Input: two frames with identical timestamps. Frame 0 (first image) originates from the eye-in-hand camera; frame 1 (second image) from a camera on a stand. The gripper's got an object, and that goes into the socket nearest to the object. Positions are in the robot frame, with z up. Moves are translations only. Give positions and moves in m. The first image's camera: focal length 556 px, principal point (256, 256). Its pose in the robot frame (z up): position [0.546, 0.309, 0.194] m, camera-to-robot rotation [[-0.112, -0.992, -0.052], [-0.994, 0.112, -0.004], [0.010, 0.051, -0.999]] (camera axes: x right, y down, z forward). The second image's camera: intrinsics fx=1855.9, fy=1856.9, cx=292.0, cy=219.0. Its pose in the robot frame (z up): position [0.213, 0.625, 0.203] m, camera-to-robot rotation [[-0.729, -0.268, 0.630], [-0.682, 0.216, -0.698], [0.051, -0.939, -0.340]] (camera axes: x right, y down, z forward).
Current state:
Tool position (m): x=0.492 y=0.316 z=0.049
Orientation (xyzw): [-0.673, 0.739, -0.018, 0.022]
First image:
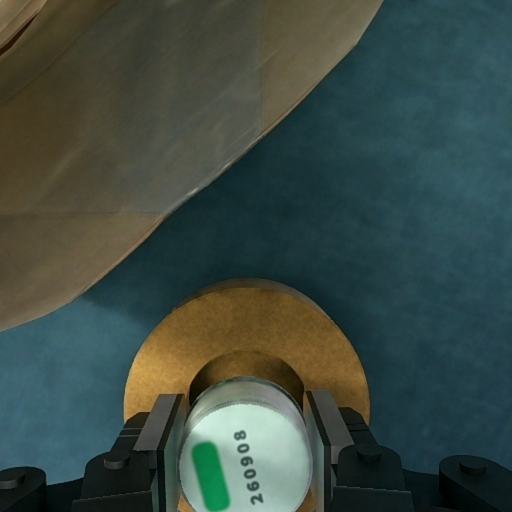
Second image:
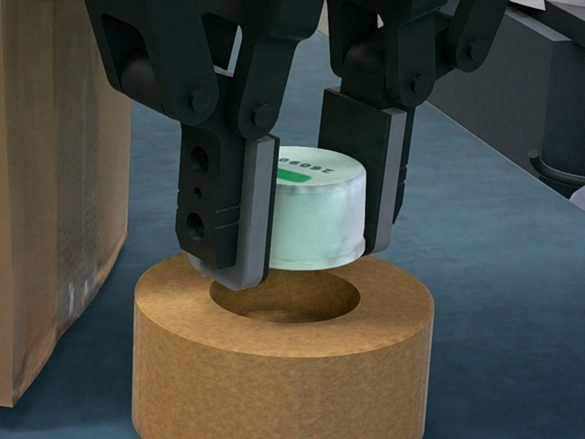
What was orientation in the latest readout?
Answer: [-0.673, 0.739, -0.018, 0.022]
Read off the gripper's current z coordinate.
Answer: 0.049 m
